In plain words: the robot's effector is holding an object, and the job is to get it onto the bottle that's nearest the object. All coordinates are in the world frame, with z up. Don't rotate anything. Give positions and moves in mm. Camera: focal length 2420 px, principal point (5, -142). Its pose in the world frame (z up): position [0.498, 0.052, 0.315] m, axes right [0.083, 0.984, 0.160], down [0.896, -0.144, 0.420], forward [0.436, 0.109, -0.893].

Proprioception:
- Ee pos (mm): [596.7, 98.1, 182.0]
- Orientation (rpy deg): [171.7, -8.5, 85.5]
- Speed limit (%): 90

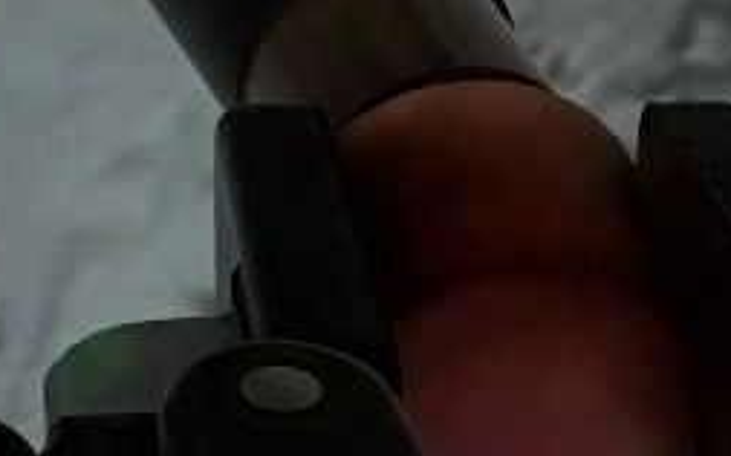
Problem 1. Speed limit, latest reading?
90%

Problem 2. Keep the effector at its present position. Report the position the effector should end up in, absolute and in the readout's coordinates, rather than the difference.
[596.7, 98.1, 182.0]

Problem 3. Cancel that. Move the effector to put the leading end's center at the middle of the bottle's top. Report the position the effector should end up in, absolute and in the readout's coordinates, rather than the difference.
[596.8, 98.5, 177.7]
